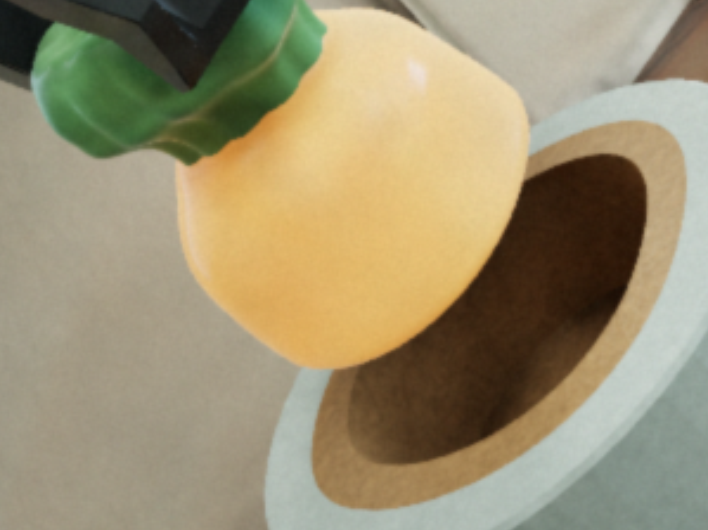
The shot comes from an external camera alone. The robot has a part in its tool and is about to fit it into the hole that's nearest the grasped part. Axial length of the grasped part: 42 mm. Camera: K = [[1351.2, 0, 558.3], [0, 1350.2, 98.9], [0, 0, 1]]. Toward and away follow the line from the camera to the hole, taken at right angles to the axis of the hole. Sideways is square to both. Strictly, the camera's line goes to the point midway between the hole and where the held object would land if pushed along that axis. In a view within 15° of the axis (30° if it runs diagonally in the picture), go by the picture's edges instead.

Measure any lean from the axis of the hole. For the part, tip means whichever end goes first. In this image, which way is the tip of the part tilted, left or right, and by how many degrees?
Right, 5 degrees
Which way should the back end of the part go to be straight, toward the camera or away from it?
Away from the camera, by 6°.
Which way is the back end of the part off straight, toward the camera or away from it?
Toward the camera, by 6°.
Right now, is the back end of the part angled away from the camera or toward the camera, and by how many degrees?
Toward the camera, 6 degrees
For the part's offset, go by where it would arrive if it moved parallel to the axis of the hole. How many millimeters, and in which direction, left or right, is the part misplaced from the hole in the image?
1.0 mm, left
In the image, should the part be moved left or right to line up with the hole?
Right
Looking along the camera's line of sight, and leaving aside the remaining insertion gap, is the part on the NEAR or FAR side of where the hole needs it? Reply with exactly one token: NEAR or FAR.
FAR
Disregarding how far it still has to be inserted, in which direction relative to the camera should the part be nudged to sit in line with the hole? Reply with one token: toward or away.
toward
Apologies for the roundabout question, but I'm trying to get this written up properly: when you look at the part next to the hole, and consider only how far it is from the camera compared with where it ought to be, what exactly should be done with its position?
Move it closer to the camera
